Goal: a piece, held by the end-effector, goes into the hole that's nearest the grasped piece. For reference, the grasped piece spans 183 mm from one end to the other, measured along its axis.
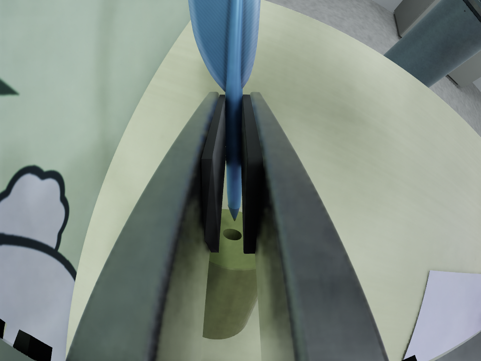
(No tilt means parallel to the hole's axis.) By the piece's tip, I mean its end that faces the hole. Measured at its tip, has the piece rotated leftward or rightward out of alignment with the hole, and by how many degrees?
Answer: Rightward, 12°

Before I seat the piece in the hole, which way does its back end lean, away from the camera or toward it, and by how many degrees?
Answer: Toward the camera, by 6 degrees.

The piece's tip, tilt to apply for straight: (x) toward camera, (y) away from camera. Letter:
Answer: x

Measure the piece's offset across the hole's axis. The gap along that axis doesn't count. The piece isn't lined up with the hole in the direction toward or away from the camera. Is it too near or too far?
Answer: Too far
